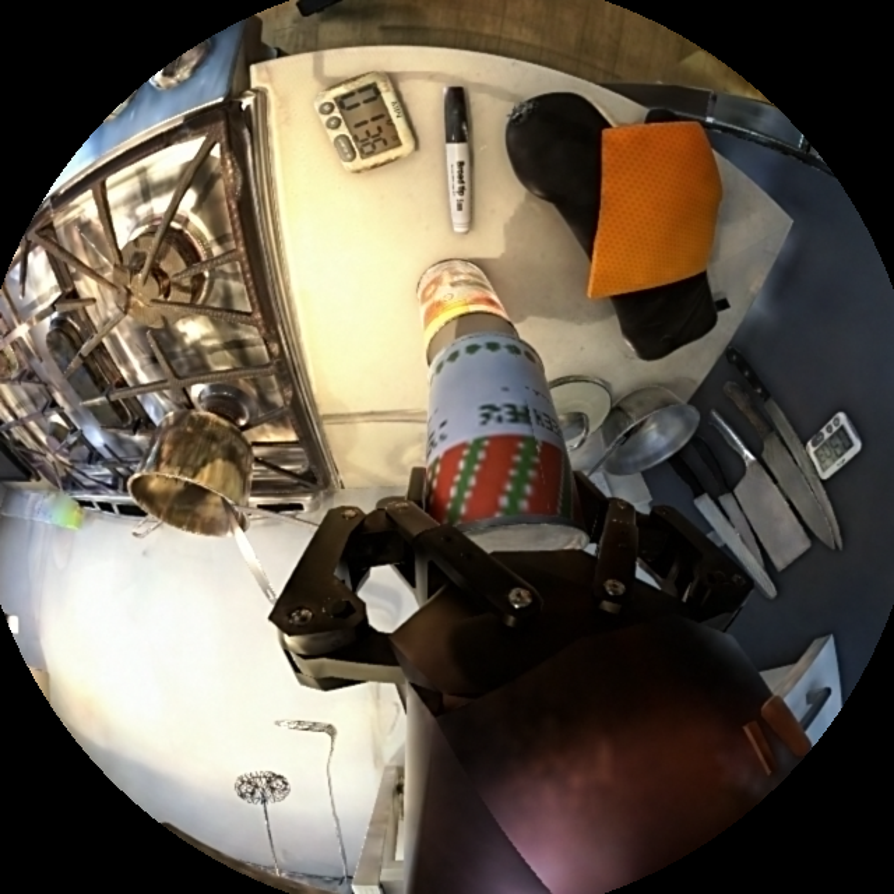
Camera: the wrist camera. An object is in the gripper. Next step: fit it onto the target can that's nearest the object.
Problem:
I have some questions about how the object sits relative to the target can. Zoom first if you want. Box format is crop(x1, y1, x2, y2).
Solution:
crop(300, 210, 700, 610)
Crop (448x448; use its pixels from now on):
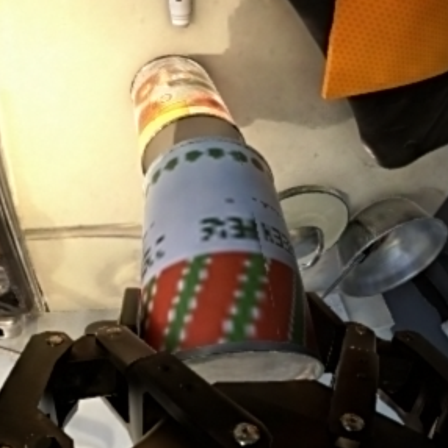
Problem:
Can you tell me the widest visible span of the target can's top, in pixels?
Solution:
108 px
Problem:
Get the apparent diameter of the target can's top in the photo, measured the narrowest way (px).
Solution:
82 px
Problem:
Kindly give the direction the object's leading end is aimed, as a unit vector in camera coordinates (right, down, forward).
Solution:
[0.00, -0.80, 0.60]
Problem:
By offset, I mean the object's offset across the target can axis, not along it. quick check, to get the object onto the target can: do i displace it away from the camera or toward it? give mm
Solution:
away from the camera, 16.1 mm
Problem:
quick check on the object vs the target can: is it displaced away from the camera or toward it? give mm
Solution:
toward the camera, 16.1 mm
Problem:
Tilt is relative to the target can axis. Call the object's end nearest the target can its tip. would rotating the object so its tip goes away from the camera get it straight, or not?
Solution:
no
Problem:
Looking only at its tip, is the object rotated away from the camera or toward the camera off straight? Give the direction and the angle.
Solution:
Away from the camera, 3.1°
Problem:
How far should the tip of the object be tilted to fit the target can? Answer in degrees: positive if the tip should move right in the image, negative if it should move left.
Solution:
-7.0°
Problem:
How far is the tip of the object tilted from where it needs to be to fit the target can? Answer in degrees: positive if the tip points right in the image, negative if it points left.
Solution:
+7.0°
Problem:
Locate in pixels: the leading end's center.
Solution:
(208, 190)
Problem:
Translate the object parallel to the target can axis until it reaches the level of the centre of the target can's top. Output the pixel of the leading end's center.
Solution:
(192, 142)
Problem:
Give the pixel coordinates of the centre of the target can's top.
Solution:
(195, 160)
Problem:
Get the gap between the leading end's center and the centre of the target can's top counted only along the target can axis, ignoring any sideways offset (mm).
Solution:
48.9 mm
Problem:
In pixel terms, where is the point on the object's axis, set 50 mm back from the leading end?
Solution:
(217, 259)
